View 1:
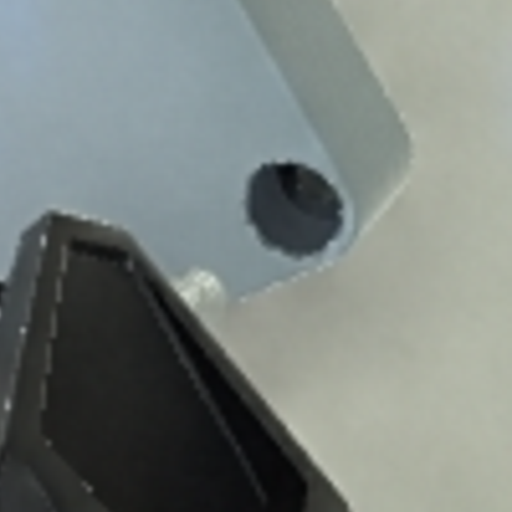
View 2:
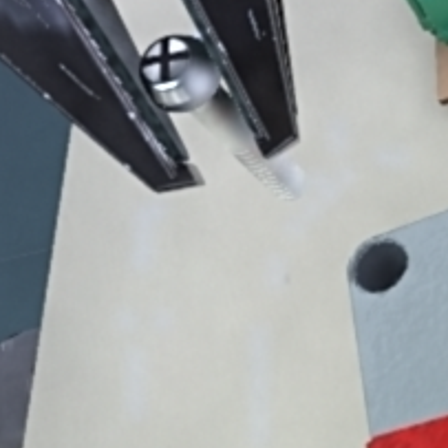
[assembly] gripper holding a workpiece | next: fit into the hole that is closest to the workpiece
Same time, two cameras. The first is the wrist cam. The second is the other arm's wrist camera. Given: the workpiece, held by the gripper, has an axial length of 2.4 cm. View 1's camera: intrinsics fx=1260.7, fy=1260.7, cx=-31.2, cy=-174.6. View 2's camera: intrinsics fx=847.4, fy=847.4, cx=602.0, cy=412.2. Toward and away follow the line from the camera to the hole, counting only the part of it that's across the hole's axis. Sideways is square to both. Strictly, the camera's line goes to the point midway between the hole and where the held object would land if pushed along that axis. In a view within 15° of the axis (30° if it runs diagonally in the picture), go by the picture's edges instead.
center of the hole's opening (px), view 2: (380, 265)
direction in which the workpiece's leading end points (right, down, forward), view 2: [0.12, 0.22, 0.97]
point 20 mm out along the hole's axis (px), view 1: (214, 296)
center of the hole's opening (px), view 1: (292, 209)
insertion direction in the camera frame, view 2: [0.25, 0.29, 0.92]
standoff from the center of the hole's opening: 20.6 mm
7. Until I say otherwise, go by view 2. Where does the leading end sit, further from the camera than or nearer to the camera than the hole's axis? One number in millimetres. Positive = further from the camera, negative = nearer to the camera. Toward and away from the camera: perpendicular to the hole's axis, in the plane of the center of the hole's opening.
-0.5
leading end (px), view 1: (206, 294)
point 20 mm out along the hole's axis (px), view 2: (294, 187)
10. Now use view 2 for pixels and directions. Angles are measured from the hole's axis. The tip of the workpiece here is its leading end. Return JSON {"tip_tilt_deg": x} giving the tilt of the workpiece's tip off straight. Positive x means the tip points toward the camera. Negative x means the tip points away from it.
{"tip_tilt_deg": -9}
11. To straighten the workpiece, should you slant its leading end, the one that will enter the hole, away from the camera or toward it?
toward
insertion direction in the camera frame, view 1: [0.50, -0.05, 0.87]
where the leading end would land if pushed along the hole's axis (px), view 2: (382, 267)
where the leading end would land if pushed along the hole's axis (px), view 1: (286, 205)
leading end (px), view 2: (293, 187)
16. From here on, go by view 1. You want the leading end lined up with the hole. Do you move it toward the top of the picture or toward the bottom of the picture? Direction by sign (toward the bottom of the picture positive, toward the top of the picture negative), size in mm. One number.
+0.3
